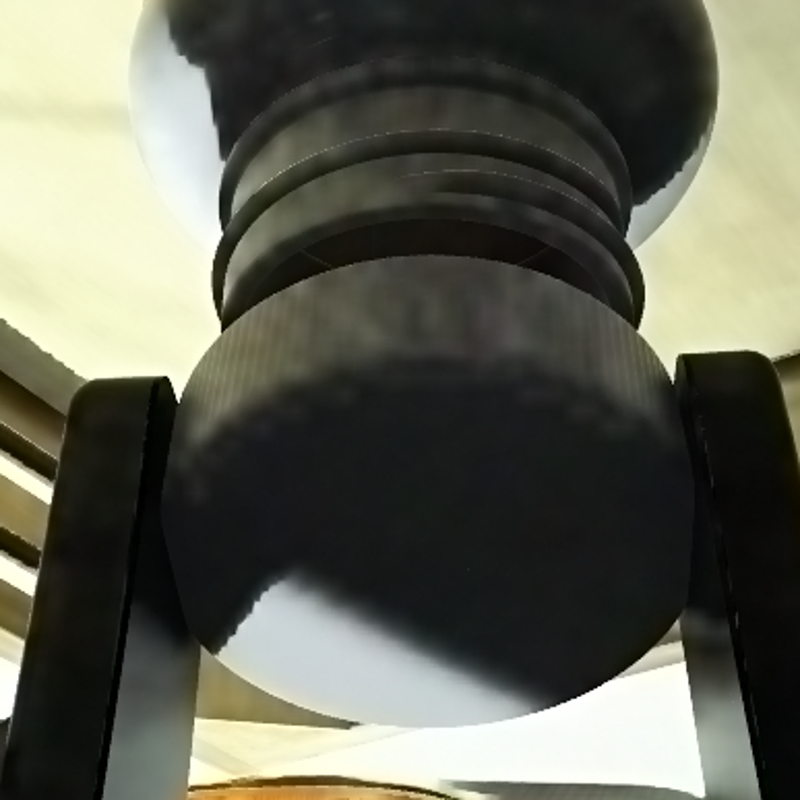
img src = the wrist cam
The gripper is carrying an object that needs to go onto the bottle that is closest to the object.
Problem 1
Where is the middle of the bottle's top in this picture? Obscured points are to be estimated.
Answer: (427, 343)

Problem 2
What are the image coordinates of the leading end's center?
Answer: (428, 458)

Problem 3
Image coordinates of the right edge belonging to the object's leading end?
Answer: (684, 454)

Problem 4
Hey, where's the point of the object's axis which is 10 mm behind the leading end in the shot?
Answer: (430, 554)

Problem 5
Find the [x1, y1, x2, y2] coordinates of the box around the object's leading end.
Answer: [173, 253, 685, 625]

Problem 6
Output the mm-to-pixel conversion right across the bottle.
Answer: 11.8

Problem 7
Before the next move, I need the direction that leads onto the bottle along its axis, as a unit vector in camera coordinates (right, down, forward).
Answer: [-0.01, -0.76, 0.65]

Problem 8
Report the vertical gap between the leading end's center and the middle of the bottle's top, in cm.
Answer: 1.2

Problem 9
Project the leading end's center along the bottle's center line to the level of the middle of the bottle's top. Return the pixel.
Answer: (426, 341)

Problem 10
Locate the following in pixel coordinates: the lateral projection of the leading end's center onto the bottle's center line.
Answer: (429, 460)

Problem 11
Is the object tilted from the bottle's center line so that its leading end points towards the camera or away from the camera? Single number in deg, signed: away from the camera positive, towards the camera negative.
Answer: 13

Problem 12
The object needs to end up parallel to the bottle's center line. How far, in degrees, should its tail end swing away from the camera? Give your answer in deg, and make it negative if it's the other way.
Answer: 13

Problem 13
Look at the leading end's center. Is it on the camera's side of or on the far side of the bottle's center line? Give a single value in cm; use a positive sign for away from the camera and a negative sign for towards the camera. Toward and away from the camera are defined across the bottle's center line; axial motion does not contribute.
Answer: 0.0

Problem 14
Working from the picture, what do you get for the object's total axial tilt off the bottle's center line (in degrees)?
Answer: 13
